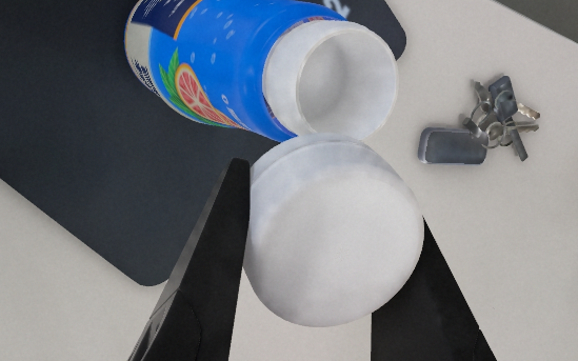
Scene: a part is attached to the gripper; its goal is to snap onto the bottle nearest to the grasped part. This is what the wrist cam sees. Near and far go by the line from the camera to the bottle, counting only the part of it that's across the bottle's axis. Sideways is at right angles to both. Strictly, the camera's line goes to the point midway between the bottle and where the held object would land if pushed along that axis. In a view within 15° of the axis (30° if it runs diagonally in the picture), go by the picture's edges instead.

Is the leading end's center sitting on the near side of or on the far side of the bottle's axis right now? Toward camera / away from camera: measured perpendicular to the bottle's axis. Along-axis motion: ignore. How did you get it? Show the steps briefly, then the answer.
Leading end at (313, 209), bottle at (348, 88)
Gap along the axis ≈ 14.3 mm
Pushed straight on, it lands at (290, 191)
Its miss has a component of 5.5 px to the near side
Scale that way ≈ 3.25 px/mm
Offset = 5.5 / 3.25 = 1.7 mm
=> near side

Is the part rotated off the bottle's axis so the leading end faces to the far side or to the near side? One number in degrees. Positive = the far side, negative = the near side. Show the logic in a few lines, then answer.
Leading end at (313, 209)
20 mm back along its center line: (341, 253)
If it were straight, that would be at (354, 242)
The difference has a component of 5.7 px to the near side
At about 3.83 px/mm, that's 5.7 / 3.83 = 1.5 mm
Its rear end leans asin(1.5 / 20) = 4° that way, so its leading end points to the far side
=> 4

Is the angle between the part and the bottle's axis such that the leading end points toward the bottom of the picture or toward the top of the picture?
up

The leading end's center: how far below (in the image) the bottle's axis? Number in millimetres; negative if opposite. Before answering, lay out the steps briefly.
Leading end at (313, 209), bottle at (348, 88)
Gap along the axis ≈ 14.3 mm
Pushed straight on, it lands at (290, 191)
Its miss has a component of 118.4 px toward the bottom of the picture
Scale that way ≈ 3.74 px/mm
Offset = 118.4 / 3.74 = 31.7 mm
=> 31.7
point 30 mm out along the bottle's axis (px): (416, 106)
